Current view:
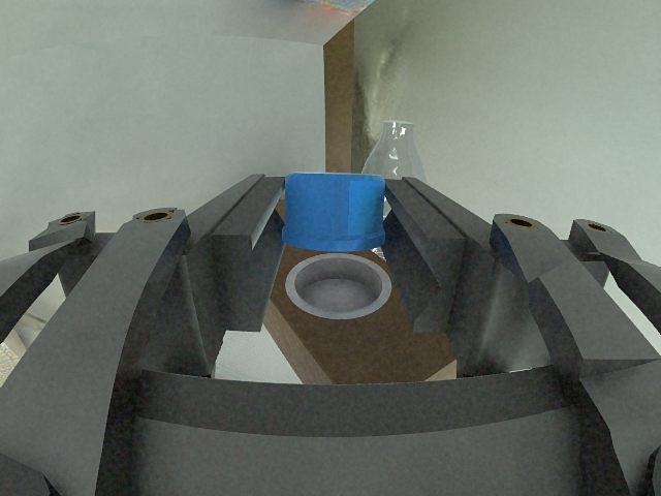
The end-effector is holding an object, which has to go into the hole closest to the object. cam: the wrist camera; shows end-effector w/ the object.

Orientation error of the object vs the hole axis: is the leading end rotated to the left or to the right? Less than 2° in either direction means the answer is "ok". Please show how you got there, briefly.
Leading end at x=333, y=238
20 mm back along its center line: x=335, y=175
If it were straight, that would be at x=334, y=179
The difference has a component of 0.2 px to the right
At about 3.33 px/mm, that's 0.2 / 3.33 = 0.1 mm
Its back end leans asin(0.1 / 20) = 0° that way
Answer: ok
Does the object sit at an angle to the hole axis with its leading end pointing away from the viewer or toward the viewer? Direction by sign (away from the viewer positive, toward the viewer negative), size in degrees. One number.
-18
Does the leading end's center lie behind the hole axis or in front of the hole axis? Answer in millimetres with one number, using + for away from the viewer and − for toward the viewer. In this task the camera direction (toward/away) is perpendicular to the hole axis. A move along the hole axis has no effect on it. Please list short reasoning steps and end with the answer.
Leading end at x=333, y=238, hole at x=338, y=282
Gap along the axis ≈ 32.9 mm
Pushed straight in, it lands at x=331, y=314
Its miss has a component of 32.0 px toward the viewer
Scale that way ≈ 1.62 px/mm
Offset = 32.0 / 1.62 = 19.8 mm
Answer: -19.8
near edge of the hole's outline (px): x=338, y=312
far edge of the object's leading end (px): x=334, y=229
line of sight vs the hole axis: 52°
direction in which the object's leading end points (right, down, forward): [-0.03, 0.97, 0.24]
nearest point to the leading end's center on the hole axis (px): x=341, y=211
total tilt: 18°
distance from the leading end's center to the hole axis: 19.8 mm
